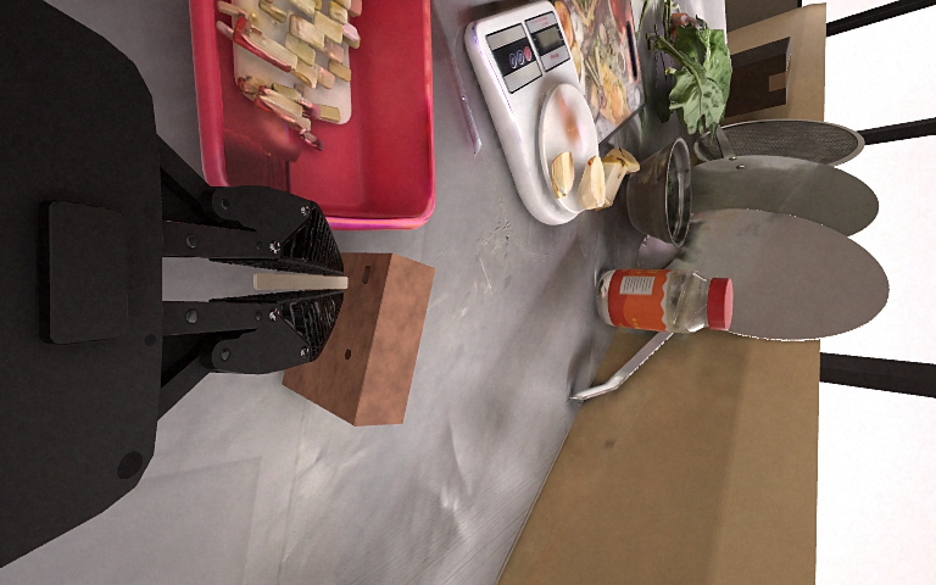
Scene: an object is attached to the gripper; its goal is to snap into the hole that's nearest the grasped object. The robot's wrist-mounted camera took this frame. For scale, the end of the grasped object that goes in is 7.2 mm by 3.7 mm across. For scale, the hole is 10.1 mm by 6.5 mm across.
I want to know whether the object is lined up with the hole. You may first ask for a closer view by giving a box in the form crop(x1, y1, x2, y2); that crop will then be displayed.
crop(260, 210, 390, 340)
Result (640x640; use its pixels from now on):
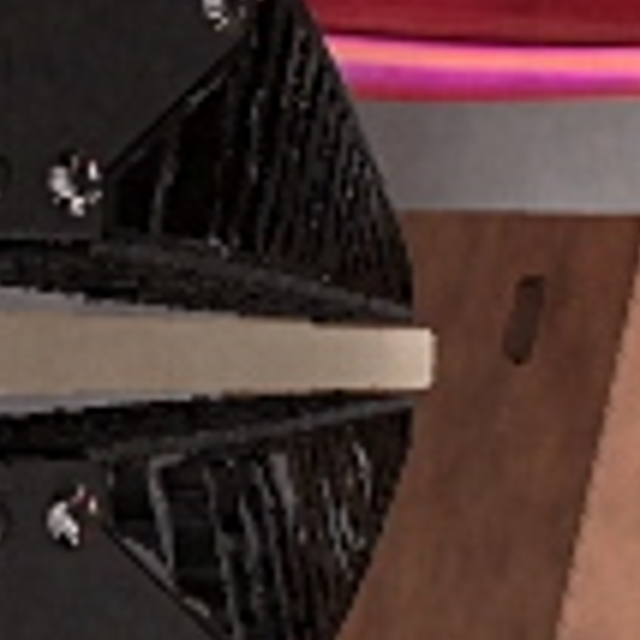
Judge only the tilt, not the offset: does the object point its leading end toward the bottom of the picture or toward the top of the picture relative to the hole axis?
up
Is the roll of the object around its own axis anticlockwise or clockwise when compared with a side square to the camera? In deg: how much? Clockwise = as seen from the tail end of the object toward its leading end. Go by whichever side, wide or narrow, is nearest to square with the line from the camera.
Can't tell exactly from this view: probably between 13° clockwise and 27° anticlockwise. I'd look again from closer, or from another side.
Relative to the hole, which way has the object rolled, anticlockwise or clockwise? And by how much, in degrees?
Can't tell exactly from this view: probably between 30° clockwise and 10° anticlockwise. I'd look again from closer, or from another side.
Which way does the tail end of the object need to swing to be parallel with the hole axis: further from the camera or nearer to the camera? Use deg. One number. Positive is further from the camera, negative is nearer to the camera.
3
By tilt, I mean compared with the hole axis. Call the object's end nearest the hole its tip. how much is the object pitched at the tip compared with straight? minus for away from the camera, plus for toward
-3°
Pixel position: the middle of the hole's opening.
(523, 319)
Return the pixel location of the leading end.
(426, 358)
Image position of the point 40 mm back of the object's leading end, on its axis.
(46, 352)
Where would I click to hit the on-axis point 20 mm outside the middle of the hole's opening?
(365, 273)
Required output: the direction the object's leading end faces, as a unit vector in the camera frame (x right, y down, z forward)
[0.65, -0.01, 0.76]
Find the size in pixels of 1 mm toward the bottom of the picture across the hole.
8.7
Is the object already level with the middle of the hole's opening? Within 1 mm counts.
no
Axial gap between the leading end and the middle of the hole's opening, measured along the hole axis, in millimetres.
10.6 mm
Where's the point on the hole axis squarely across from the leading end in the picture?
(442, 296)
